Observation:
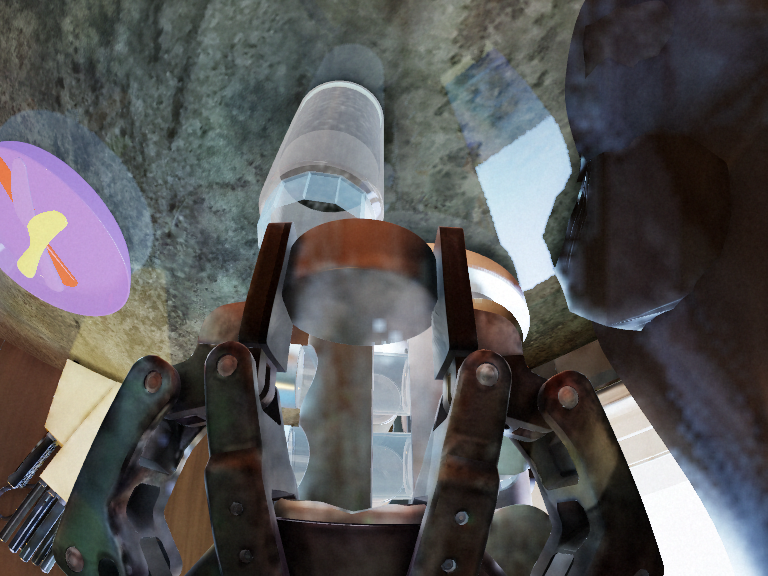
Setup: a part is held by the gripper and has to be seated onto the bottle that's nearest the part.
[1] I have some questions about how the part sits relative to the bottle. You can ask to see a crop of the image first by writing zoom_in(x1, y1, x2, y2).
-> zoom_in(220, 70, 560, 410)
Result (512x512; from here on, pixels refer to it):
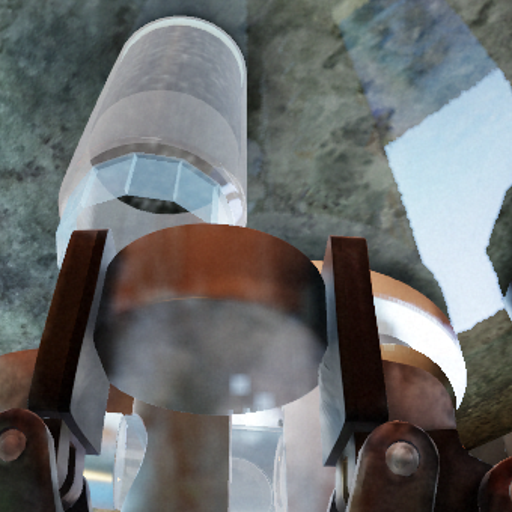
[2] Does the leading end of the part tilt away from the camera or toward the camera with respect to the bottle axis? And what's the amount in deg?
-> Toward, 6 degrees
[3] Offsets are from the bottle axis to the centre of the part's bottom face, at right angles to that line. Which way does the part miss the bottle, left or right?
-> right
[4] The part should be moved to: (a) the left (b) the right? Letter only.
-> a
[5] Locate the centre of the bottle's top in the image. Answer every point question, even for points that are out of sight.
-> (142, 261)
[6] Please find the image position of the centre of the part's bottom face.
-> (214, 297)
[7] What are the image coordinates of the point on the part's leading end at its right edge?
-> (321, 310)
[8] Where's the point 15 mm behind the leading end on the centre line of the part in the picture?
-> (209, 366)
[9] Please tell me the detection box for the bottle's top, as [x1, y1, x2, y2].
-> [55, 189, 232, 318]
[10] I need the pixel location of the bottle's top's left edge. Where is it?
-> (55, 252)
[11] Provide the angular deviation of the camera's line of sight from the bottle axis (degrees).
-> 45 degrees
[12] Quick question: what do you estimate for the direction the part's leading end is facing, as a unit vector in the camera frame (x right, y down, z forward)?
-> [0.02, -0.84, 0.54]
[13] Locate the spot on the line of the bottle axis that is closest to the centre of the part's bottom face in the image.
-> (137, 294)
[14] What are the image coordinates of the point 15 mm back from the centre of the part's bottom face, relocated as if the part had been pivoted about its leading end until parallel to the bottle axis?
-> (210, 361)
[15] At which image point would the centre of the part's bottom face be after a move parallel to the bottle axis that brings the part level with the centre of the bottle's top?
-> (215, 264)
